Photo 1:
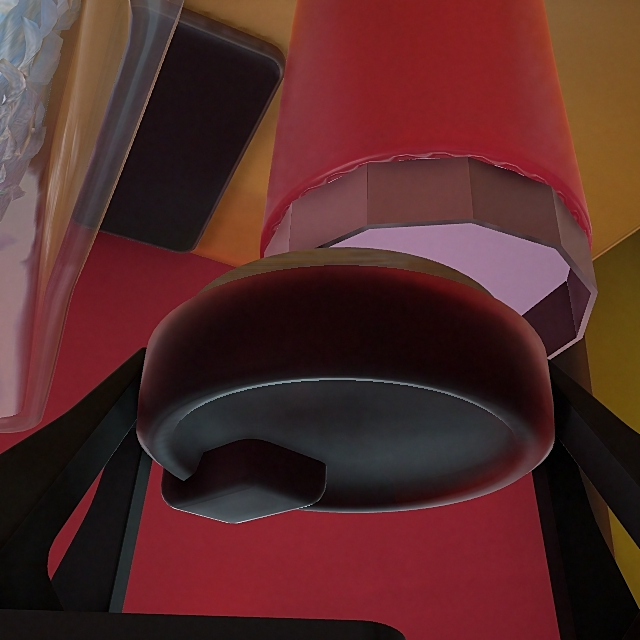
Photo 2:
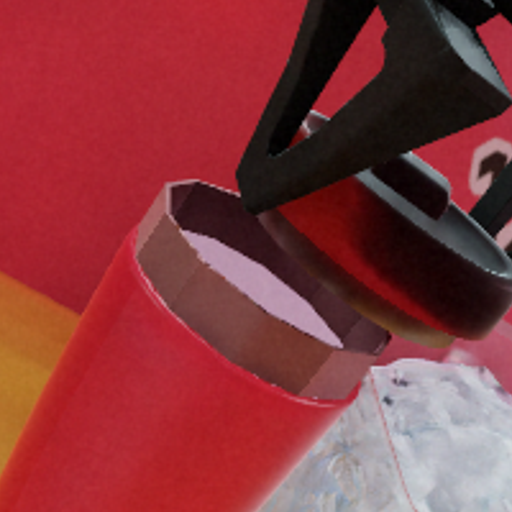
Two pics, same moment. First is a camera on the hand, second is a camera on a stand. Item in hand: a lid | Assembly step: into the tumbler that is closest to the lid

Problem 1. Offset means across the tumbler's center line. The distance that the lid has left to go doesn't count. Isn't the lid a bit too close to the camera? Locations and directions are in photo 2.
No
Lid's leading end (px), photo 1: (344, 343)
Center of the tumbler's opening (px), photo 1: (423, 321)
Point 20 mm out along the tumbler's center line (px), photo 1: (427, 398)
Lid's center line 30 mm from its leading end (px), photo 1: (341, 473)
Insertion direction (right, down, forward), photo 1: [0.03, -0.86, 0.52]
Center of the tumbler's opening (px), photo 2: (280, 262)
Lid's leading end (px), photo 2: (354, 265)
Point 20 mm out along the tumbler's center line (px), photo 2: (321, 206)
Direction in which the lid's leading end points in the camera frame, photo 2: [-0.60, 0.74, 0.30]
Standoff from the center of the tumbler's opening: 9.6 mm
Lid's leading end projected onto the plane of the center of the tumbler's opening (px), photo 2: (334, 290)
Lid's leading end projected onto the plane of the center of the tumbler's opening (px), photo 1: (344, 306)
